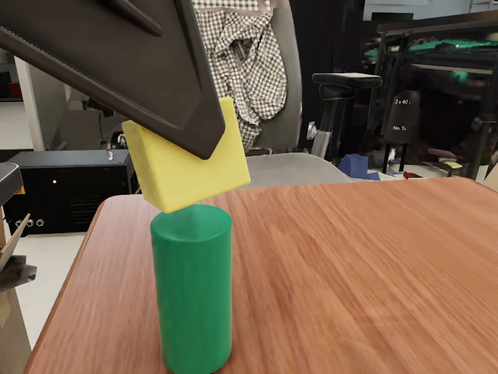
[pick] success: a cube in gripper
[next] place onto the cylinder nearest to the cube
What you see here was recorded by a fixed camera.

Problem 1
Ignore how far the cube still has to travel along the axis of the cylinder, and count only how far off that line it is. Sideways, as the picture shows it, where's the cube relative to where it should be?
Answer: Too far right
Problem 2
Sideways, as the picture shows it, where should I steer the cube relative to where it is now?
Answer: Further left
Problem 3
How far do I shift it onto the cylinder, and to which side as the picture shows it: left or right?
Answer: 1.9 mm to the left
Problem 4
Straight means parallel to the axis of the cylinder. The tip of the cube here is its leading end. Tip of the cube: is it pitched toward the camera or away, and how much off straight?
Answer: Toward, 9°
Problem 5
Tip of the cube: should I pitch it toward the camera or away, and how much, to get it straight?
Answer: Away, 9°
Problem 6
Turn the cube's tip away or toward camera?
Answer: away
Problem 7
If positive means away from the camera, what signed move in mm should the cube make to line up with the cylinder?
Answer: +2.1 mm
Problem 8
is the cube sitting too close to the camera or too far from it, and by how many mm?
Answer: too close to the camera, 2.1 mm
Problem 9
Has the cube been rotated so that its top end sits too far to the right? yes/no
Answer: no
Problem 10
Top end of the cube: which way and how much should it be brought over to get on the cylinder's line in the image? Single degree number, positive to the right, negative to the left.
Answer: 13°
